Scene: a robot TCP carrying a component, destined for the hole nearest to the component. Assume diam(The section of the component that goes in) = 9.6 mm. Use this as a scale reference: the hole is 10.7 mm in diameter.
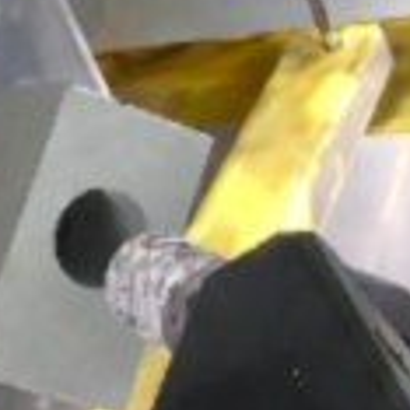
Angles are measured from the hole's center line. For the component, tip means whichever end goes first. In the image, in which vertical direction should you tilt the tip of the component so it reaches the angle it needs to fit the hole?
Down

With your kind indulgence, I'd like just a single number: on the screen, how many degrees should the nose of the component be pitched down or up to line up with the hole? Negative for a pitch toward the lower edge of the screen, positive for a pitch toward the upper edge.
-4.2°

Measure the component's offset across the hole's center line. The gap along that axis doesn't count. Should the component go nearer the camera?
Yes

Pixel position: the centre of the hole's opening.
(102, 237)

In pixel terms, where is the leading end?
(149, 279)

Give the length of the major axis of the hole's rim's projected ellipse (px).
103 px

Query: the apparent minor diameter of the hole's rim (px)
93 px

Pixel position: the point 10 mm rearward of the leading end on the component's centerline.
(184, 298)

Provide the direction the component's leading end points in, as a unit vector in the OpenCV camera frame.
[-0.41, 0.04, 0.91]

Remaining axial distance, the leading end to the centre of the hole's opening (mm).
12.0 mm

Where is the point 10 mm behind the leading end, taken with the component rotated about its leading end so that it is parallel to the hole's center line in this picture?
(190, 291)

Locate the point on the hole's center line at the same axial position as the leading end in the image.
(143, 248)

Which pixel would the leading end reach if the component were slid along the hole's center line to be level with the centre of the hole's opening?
(107, 267)
